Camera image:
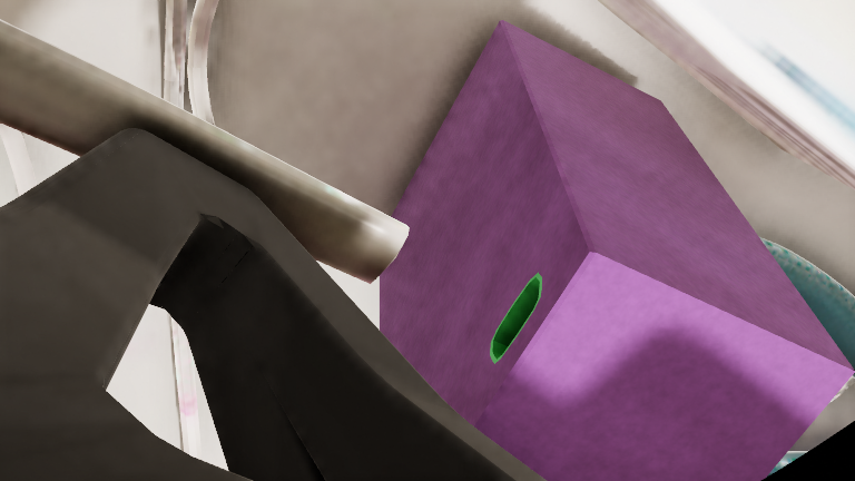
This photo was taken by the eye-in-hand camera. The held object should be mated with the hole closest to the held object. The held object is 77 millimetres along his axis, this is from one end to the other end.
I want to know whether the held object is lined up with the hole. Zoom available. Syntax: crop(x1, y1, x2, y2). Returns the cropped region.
crop(160, 11, 630, 481)
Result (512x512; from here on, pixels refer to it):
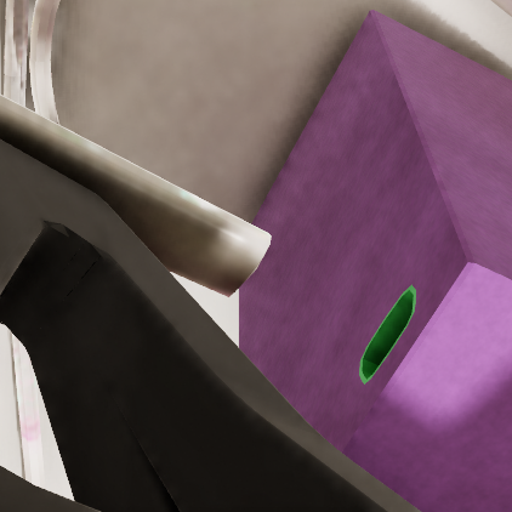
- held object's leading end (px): (256, 268)
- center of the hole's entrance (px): (387, 334)
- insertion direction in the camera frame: [0.89, 0.39, 0.25]
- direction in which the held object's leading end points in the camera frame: [0.82, 0.38, 0.43]
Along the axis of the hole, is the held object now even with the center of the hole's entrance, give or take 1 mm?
no
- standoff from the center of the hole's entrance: 15.3 mm
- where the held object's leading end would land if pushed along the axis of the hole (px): (393, 327)
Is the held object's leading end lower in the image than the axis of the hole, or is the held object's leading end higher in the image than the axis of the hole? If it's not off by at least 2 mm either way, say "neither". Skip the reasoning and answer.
neither
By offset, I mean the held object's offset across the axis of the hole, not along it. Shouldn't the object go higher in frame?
No
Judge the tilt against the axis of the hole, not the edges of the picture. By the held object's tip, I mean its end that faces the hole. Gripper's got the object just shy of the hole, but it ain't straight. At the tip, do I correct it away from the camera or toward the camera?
Toward
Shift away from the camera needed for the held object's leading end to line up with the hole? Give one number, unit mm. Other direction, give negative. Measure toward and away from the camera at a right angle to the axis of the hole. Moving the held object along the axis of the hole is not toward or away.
0.7
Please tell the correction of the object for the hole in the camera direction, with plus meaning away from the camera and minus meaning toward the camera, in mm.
+0.7 mm
